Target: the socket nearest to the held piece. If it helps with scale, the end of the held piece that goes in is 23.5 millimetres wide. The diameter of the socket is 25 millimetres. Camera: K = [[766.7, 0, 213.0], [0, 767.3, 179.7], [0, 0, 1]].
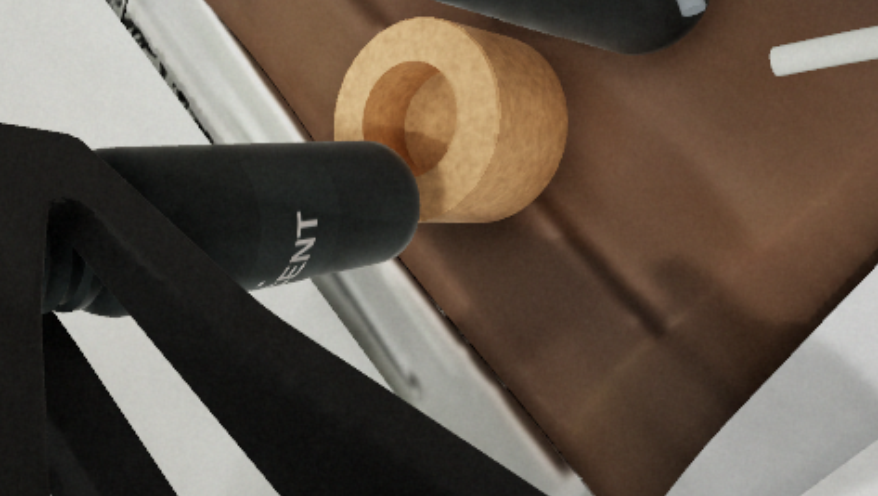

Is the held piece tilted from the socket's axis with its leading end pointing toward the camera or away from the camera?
away

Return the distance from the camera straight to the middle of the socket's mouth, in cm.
16.9 cm

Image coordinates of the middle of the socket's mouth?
(406, 119)

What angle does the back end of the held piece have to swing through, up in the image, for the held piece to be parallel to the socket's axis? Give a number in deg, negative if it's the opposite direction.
5

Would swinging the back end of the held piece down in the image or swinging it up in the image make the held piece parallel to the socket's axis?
up

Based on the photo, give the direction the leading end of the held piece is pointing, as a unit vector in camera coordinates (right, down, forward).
[0.73, -0.05, 0.68]

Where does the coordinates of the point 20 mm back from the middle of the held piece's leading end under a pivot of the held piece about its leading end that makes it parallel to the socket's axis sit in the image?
(294, 199)

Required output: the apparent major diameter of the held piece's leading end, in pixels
122

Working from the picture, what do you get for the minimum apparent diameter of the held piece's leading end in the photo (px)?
100

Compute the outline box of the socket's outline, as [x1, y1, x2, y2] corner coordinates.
[362, 60, 456, 178]

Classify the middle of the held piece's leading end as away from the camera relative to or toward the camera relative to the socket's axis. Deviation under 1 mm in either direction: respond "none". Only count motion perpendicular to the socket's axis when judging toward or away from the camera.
toward

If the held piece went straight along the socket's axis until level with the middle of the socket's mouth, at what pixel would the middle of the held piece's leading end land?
(428, 203)

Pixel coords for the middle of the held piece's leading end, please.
(371, 201)

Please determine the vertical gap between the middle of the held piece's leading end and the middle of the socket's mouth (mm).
18
